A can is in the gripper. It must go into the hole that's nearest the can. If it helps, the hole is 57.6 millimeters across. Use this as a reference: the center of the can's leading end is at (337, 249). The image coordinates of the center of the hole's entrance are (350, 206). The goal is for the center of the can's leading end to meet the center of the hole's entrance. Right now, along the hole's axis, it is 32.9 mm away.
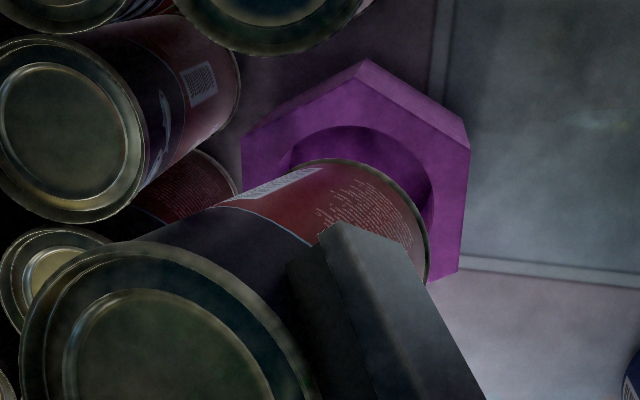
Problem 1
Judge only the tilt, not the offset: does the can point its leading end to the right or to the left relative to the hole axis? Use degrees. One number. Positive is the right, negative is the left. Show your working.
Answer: Leading end at (337, 249)
50 mm back along its center line: (263, 318)
If it were straight, that would be at (306, 354)
The difference has a component of 51.3 px to the left
At about 4.68 px/mm, that's 51.3 / 4.68 = 11.0 mm
Its rear end leans asin(11.0 / 50) = 13° that way, so its leading end points to the right
Answer: 13

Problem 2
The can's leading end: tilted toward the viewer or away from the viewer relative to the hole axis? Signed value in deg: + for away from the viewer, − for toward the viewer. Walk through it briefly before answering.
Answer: Leading end at (337, 249)
50 mm back along its center line: (263, 318)
If it were straight, that would be at (306, 354)
The difference has a component of 17.2 px toward the viewer
At about 3.84 px/mm, that's 17.2 / 3.84 = 4.5 mm
Its rear end leans asin(4.5 / 50) = 5° that way, so its leading end points away from the viewer
Answer: 5

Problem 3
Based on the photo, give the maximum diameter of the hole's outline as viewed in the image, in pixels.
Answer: 165 px

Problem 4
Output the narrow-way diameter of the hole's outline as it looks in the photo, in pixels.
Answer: 151 px

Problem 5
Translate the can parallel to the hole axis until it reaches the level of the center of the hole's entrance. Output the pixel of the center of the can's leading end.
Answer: (350, 207)
